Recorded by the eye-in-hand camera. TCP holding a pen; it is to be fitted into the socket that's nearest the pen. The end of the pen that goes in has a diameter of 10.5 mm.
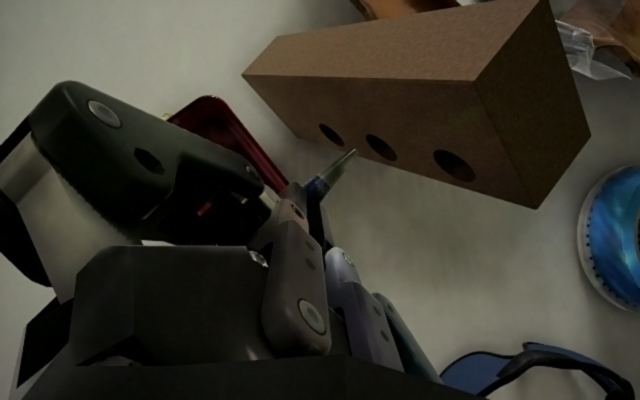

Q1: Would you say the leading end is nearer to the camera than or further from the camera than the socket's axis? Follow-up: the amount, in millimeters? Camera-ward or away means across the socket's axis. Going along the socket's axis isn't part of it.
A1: Further, 2 mm
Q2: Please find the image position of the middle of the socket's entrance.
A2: (381, 147)
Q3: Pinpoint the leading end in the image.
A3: (356, 150)
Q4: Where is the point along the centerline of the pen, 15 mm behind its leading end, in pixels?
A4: (330, 175)
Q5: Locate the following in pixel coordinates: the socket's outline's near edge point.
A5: (386, 142)
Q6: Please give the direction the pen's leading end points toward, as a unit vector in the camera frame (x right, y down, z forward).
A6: [0.70, -0.70, 0.09]
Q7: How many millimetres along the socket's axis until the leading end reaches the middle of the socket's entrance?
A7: 7 mm
